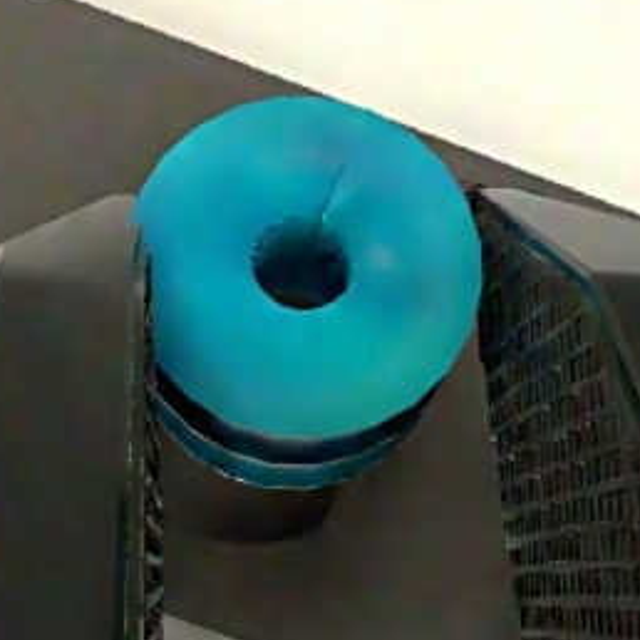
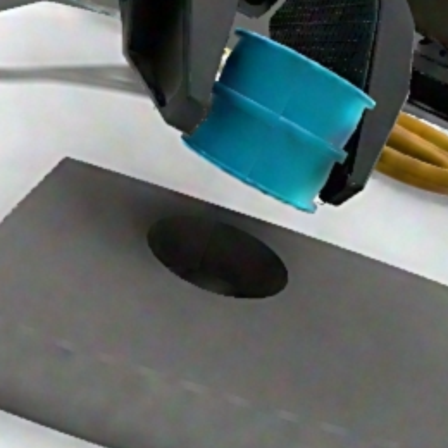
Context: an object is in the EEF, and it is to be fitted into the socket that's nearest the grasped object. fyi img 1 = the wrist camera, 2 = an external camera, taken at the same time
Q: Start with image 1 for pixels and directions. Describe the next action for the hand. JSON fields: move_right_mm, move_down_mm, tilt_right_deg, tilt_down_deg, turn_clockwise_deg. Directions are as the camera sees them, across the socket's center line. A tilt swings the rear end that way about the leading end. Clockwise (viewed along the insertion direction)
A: {"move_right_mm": 0.0, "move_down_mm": 0.0, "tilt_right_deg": 12, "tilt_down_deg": -7, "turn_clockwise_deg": 0}
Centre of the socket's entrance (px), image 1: (242, 401)
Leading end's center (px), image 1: (288, 336)
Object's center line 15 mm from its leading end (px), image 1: (301, 267)
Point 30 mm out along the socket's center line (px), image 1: (366, 222)
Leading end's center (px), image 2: (248, 173)
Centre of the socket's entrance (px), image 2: (218, 253)
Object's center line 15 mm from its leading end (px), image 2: (301, 74)
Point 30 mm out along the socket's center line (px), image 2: (291, 51)
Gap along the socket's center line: 12.8 mm
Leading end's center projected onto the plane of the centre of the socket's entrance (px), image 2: (218, 253)
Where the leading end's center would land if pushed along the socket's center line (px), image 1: (242, 402)
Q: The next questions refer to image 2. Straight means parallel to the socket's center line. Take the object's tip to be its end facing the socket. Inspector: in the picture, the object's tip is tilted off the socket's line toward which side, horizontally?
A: Left
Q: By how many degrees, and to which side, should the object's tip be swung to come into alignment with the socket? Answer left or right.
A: 9 degrees, right
